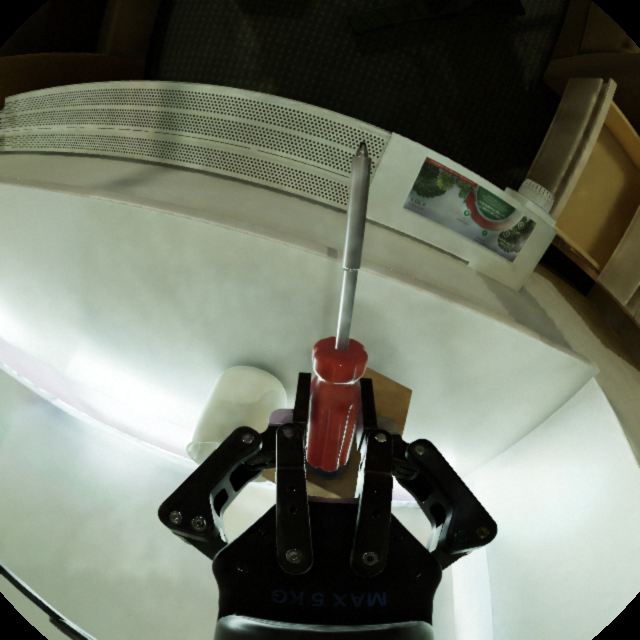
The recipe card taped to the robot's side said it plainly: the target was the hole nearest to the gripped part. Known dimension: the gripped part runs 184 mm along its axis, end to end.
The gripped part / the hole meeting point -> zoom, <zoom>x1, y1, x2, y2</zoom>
<zoom>260, 370, 450, 560</zoom>
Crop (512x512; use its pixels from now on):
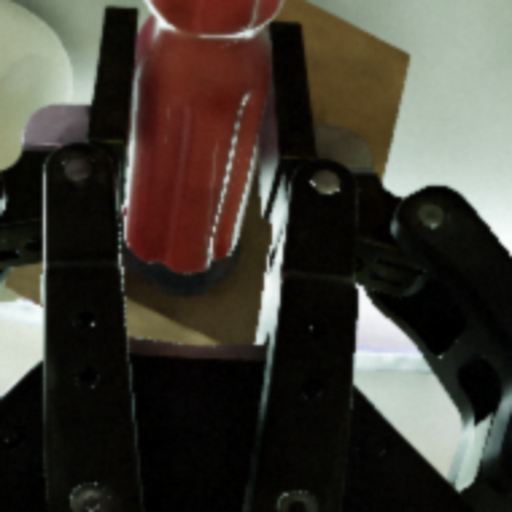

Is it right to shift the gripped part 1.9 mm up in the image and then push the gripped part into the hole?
No. Tilt the gripped part's back end 12 degrees right and 14 degrees down in the image, pivoting on its leading end. Then make that move, and push it straight in.
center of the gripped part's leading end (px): (179, 232)
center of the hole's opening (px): (176, 232)
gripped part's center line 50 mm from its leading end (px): (200, 89)
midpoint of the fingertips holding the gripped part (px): (202, 44)
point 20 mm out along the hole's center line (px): (202, 200)
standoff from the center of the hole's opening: 4.0 mm
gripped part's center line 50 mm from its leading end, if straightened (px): (256, 138)
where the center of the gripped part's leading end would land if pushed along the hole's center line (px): (174, 238)
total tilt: 19 degrees
